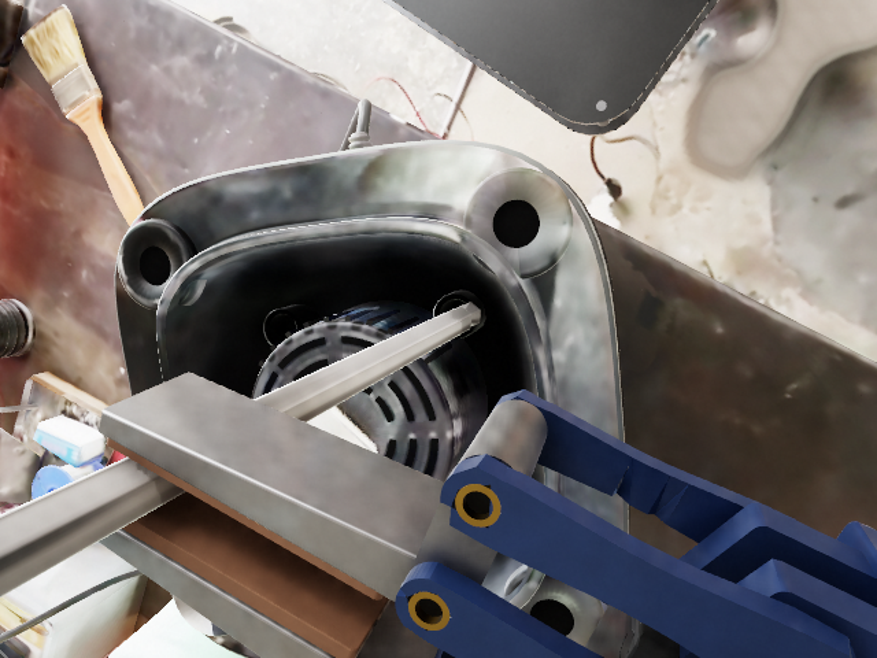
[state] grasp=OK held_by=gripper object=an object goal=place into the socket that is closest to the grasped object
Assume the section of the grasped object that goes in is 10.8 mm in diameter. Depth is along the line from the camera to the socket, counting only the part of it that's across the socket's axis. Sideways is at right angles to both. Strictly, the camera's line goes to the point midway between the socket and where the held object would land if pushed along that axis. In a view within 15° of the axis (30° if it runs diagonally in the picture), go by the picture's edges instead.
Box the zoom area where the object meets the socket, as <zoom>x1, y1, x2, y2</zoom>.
<zoom>400, 240, 540, 380</zoom>
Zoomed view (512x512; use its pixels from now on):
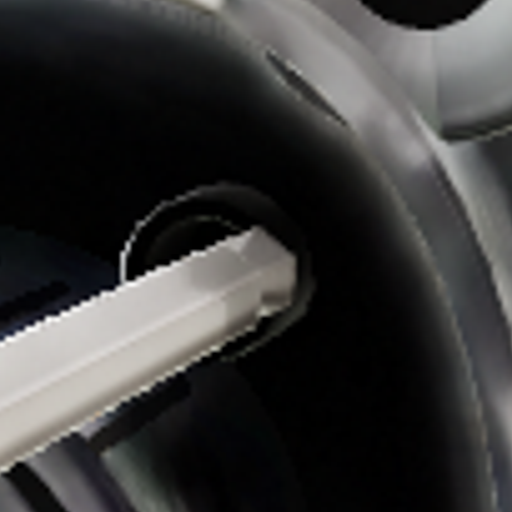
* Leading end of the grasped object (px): [265, 268]
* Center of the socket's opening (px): [201, 280]
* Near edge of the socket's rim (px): [257, 251]
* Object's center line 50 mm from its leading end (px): [94, 355]
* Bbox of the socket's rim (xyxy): [138, 216, 264, 345]
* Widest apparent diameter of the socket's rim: 130 px
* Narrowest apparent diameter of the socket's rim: 123 px
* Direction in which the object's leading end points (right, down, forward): [0.38, -0.19, 0.91]
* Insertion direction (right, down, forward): [0.28, -0.15, 0.95]
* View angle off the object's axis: 22 degrees
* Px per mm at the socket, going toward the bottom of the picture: 8.5
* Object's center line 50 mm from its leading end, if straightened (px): [147, 332]
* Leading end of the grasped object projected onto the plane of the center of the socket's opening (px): [269, 266]
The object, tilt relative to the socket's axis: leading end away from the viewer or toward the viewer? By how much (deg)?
Toward, 7 degrees
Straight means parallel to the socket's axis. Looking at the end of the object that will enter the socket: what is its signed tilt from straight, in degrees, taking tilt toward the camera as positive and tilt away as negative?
7°
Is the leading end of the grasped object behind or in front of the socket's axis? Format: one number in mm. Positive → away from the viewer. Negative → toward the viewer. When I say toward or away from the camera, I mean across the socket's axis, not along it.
-8.1
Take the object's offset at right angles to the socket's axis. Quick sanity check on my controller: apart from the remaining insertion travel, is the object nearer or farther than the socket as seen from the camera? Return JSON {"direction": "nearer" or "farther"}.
{"direction": "nearer"}
